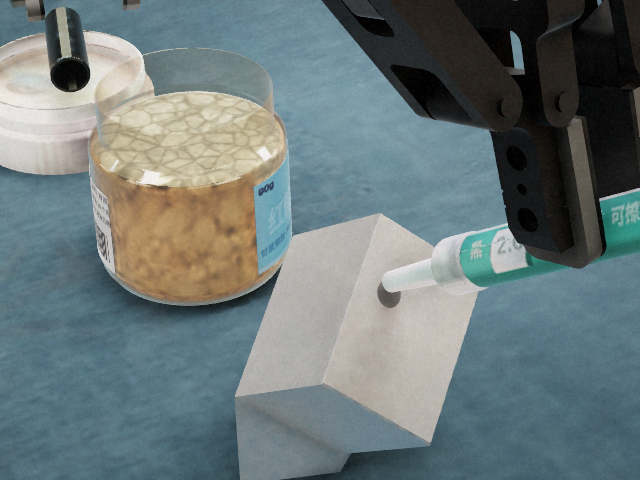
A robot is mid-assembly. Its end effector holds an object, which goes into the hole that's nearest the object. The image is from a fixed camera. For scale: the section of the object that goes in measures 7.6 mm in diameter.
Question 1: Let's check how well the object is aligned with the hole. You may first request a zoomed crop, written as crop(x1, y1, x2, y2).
crop(360, 230, 460, 330)
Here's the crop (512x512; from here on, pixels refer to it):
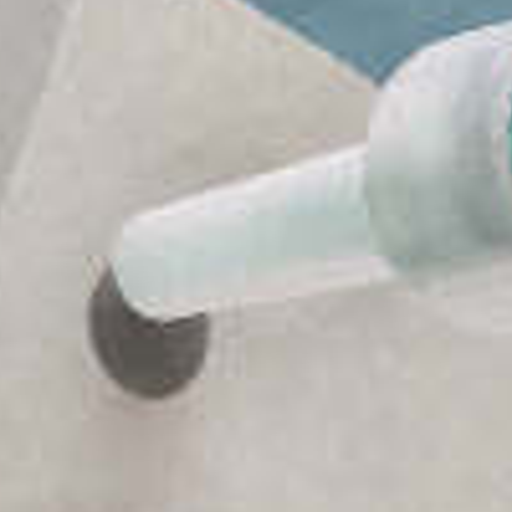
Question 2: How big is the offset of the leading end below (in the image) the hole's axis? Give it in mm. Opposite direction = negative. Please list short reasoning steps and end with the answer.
Leading end at (155,265), hole at (149,324)
Gap along the axis ≈ 0.8 mm
Pushed straight in, it lands at (147,267)
Its miss has a component of 56.3 px toward the top of the picture
Scale that way ≈ 18.09 px/mm
Offset = 56.3 / 18.09 = 3.1 mm
So: -3.1
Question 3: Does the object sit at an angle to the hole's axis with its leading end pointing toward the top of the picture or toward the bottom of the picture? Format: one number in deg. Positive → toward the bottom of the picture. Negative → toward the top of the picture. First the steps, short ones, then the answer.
Leading end at (155,265)
20 mm back along its center line: (369,213)
If it were straight, that would be at (378,219)
The difference has a component of 7.6 px toward the top of the picture
At about 18.67 px/mm, that's 7.6 / 18.67 = 0.4 mm
Its tail end leans asin(0.4 / 20) = 1° that way, so its leading end points toward the bottom of the picture
So: 1
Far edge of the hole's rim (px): (207,312)
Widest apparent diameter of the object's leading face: 110 px
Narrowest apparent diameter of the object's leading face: 88 px
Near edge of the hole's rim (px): (90,337)
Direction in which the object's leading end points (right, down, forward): [-0.54, 0.16, 0.83]
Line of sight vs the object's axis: 36°
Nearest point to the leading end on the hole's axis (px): (157,323)
